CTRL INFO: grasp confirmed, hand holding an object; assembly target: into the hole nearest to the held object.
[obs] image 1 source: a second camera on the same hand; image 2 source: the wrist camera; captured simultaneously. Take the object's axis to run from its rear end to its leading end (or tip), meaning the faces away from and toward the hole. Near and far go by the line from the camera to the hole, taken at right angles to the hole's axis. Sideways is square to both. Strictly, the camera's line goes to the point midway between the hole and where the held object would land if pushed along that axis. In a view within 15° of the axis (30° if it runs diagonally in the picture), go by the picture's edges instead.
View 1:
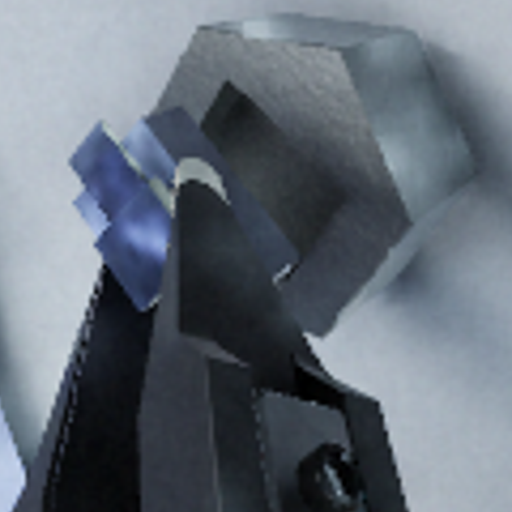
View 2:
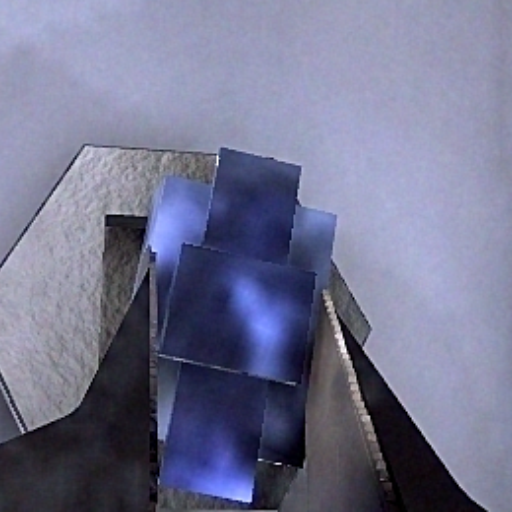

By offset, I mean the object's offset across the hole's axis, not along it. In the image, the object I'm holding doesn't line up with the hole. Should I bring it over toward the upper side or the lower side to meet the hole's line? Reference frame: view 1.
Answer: upper
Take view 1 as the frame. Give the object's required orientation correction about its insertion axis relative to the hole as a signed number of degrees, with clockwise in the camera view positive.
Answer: -9°
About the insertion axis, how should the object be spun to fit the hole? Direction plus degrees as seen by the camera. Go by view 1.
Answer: CCW 9°
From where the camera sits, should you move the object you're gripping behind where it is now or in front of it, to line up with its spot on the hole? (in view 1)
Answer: Behind
